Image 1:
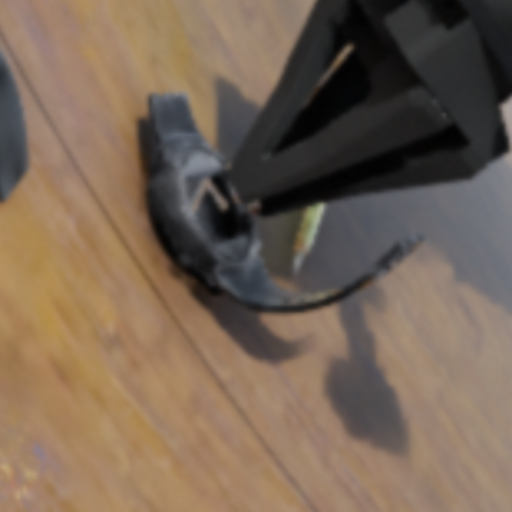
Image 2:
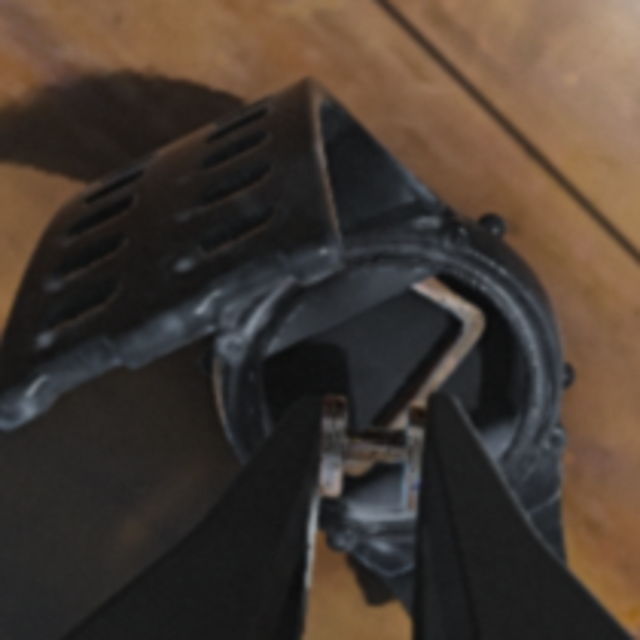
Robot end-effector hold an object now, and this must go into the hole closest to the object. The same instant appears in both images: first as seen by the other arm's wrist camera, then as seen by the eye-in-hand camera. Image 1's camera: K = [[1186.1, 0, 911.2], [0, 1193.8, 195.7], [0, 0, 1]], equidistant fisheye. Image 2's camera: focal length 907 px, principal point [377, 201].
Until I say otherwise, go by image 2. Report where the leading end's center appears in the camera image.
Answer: [375, 444]
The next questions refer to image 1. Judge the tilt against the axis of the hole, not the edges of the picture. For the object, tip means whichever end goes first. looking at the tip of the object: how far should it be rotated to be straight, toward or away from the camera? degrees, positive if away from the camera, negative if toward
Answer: +8°
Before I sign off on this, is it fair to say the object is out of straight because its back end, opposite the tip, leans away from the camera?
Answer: Yes
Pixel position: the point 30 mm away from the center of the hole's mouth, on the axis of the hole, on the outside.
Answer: [288, 166]
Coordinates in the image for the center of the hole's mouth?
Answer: [218, 205]
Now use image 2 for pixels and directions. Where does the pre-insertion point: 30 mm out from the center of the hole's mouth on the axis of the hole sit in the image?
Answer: [418, 531]
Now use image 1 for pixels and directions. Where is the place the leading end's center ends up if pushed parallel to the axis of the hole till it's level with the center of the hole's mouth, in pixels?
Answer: [222, 200]
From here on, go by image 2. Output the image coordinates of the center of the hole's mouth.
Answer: [395, 395]
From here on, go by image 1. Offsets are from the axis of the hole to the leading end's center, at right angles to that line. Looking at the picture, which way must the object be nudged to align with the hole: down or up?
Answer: Down
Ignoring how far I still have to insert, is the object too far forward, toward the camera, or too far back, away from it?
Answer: It's too far back.
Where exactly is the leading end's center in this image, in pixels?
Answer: [239, 191]
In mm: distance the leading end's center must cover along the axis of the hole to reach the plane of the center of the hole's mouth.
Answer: 7 mm
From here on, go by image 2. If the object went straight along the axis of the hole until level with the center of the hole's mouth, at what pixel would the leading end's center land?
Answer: [371, 416]
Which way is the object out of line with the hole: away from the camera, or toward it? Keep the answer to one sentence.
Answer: It is out of line away from the camera.
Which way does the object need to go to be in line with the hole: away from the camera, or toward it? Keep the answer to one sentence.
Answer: It needs to go toward the camera.
